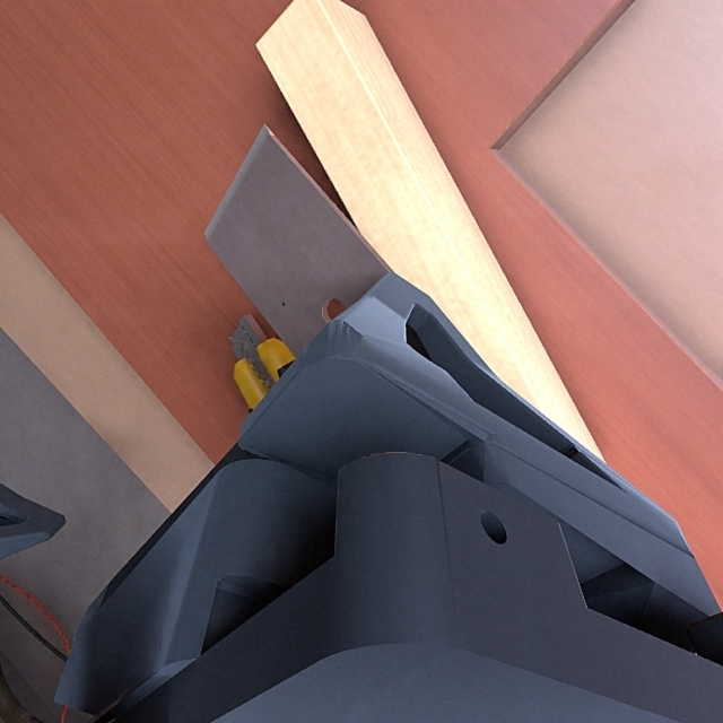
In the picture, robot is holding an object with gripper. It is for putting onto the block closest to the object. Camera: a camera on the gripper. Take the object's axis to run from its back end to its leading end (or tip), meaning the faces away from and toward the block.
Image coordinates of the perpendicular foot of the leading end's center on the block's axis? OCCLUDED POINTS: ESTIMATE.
(441, 409)
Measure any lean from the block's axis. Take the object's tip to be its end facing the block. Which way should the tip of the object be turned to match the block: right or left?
Left
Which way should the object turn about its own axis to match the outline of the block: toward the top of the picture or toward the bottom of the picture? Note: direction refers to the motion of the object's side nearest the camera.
Down
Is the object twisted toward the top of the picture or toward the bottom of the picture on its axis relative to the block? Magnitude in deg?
Up, 17°
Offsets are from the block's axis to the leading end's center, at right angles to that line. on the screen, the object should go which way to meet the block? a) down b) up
a
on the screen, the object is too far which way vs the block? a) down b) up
b
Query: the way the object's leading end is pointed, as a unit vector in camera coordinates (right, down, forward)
[0.53, -0.20, 0.83]
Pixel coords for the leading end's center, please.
(398, 383)
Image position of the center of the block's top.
(475, 367)
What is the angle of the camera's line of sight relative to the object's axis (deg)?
32°
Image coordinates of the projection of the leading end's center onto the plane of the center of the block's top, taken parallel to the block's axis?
(438, 346)
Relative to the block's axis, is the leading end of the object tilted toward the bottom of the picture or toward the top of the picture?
Down
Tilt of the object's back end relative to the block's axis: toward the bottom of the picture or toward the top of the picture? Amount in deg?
Up, 6°
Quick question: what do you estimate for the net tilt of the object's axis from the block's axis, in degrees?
8°
